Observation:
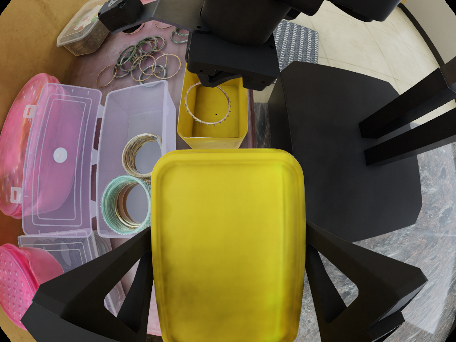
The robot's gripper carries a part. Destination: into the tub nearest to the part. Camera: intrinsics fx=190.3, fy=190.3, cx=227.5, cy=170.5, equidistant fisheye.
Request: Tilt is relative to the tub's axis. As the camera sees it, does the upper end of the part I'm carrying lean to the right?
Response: Yes
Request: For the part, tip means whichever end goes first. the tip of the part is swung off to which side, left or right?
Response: left
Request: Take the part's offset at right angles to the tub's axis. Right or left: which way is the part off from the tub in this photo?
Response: It's off to the left.
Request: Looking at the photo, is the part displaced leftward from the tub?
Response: Yes
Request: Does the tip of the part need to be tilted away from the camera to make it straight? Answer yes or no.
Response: no
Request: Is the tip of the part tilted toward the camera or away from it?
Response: away
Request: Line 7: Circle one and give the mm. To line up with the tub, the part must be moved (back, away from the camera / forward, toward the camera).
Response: Back, away from the camera, 21 mm
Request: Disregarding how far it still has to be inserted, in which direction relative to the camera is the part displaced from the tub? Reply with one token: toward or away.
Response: toward
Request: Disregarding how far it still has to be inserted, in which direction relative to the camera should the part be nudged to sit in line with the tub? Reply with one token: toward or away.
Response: away
